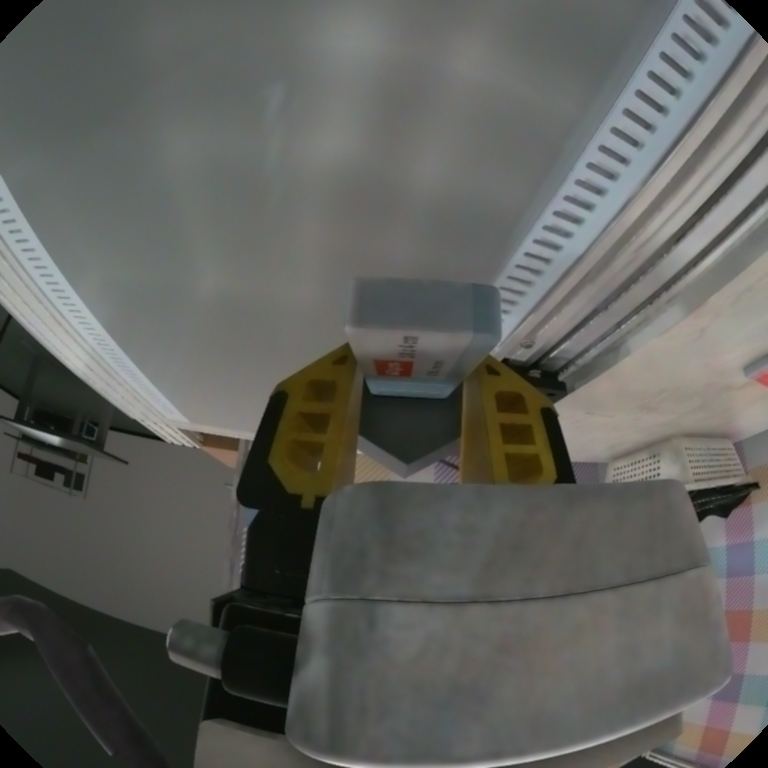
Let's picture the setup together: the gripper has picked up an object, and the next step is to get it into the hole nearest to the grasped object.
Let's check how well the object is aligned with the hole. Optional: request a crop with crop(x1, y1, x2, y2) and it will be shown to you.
crop(200, 130, 560, 490)
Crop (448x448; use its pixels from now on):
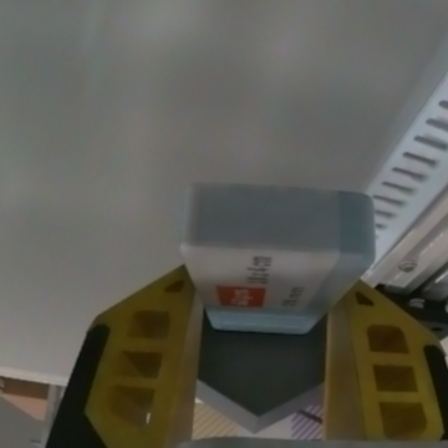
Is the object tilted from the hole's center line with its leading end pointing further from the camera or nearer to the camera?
Further
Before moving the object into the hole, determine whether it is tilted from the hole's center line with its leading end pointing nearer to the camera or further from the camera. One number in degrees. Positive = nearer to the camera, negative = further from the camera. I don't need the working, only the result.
-14
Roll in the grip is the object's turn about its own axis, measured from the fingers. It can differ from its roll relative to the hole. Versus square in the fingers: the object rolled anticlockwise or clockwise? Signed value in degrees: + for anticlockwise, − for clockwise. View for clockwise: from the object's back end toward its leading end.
0
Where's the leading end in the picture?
(260, 314)
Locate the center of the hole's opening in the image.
(261, 316)
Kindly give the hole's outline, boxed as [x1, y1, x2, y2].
[212, 298, 309, 335]
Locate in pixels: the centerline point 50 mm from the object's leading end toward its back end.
(267, 284)
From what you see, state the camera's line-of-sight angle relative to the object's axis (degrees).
11°
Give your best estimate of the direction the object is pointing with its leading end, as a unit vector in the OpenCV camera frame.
[0.03, 0.18, 0.98]
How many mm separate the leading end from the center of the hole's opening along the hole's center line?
1.5 mm
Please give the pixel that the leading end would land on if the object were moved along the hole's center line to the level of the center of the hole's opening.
(260, 316)
